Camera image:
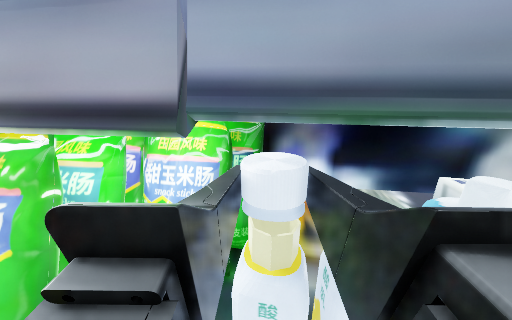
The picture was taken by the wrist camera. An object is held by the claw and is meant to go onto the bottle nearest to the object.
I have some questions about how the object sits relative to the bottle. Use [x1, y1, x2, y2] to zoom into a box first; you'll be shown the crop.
[200, 100, 330, 230]
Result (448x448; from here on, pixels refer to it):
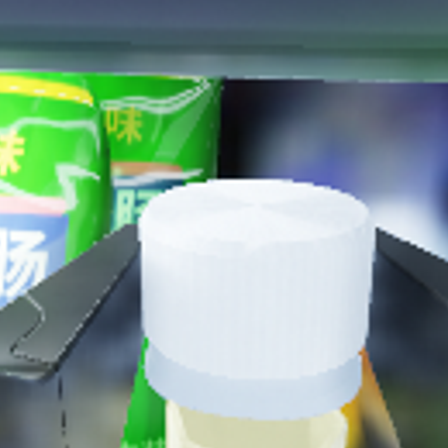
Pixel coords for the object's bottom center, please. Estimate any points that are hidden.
[252, 354]
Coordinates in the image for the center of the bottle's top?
[254, 411]
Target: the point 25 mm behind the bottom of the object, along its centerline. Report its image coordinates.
[255, 214]
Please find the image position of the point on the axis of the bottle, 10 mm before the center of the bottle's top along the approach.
[257, 360]
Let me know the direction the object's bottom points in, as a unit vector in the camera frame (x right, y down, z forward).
[0.00, 0.96, 0.28]
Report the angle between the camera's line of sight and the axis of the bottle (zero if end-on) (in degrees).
55°
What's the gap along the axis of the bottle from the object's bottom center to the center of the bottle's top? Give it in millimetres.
11.0 mm
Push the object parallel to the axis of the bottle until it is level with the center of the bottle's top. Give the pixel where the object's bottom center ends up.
[249, 410]
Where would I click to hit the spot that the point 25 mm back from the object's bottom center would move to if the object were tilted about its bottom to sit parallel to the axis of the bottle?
[257, 214]
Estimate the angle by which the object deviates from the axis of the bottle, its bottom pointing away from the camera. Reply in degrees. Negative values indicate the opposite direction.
0
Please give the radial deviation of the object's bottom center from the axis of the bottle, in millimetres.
0.9 mm
